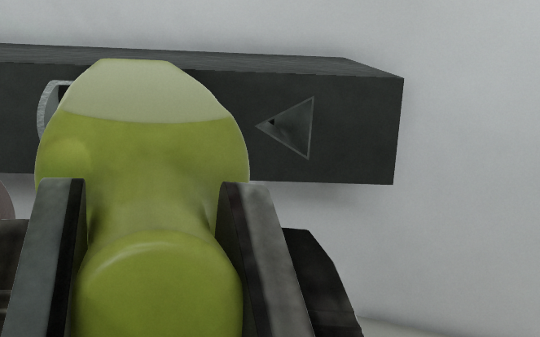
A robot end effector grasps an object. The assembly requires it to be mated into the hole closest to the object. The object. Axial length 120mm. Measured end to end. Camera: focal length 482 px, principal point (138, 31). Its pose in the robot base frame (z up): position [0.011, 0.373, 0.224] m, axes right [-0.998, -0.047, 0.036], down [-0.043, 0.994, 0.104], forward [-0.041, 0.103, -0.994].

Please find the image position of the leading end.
(133, 89)
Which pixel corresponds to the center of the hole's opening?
(102, 120)
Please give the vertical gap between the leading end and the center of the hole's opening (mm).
2
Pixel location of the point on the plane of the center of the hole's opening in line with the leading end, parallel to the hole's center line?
(133, 88)
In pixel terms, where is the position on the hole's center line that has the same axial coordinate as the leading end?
(102, 122)
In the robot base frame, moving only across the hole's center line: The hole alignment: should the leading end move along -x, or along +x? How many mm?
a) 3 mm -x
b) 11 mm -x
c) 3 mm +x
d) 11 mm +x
d
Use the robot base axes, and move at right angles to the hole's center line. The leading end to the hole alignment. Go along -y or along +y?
+y
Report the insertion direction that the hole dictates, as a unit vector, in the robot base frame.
[0.00, 0.00, -1.00]
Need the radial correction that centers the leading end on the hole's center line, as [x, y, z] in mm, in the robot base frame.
[10.8, 12.7, 0.0]
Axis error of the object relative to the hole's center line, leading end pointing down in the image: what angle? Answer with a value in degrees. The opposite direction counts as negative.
-0.2
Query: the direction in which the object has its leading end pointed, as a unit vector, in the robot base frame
[0.00, 0.00, -1.00]
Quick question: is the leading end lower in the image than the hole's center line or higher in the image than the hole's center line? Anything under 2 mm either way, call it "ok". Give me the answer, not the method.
Higher
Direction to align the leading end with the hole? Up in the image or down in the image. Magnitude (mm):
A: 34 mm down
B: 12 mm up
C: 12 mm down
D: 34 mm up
C
